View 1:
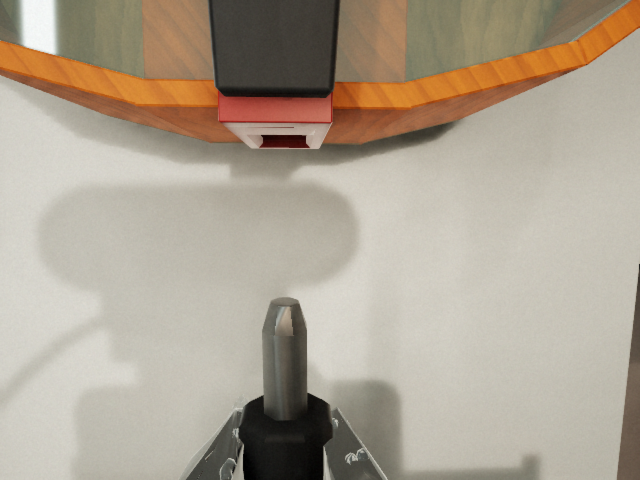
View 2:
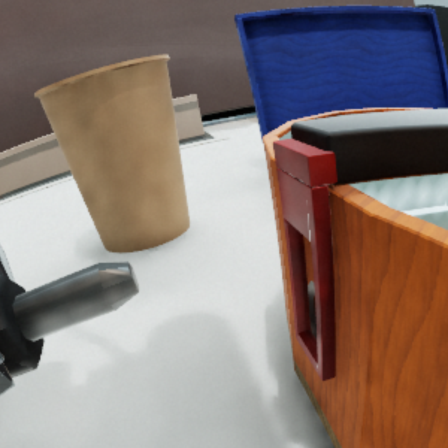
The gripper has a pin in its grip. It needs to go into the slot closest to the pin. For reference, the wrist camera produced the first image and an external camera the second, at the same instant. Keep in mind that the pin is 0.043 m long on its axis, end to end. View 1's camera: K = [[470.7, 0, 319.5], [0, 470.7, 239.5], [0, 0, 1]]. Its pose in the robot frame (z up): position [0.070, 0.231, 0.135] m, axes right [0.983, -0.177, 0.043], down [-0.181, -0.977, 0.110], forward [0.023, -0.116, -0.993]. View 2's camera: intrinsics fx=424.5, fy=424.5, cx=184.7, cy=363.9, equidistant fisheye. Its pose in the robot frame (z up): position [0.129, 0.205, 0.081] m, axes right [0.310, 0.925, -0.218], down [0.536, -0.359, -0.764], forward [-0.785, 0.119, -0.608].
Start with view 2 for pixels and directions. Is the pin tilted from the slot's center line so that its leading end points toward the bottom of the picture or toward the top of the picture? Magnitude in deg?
4 degrees up
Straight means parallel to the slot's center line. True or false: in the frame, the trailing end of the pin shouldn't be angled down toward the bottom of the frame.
True
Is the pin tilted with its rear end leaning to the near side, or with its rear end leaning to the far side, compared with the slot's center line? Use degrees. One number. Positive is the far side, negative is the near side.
2
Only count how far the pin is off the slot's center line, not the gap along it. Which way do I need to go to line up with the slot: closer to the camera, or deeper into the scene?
Deeper into the scene.
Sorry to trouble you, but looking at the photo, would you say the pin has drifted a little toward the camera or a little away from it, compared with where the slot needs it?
toward
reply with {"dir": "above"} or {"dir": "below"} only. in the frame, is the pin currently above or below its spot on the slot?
{"dir": "above"}
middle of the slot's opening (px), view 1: (282, 141)
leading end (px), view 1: (284, 301)
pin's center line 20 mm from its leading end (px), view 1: (286, 403)
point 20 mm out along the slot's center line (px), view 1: (283, 241)
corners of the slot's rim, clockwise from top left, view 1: (249, 134), (309, 135), (307, 146), (261, 146)
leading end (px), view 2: (134, 276)
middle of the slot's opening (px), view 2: (304, 293)
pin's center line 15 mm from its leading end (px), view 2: (54, 307)
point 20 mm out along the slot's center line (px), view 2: (202, 320)
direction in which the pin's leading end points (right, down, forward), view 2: [0.95, -0.32, -0.06]
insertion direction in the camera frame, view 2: [0.96, -0.26, -0.02]
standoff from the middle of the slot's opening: 2.92 cm
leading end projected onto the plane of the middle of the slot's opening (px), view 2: (299, 234)
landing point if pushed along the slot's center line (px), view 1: (282, 135)
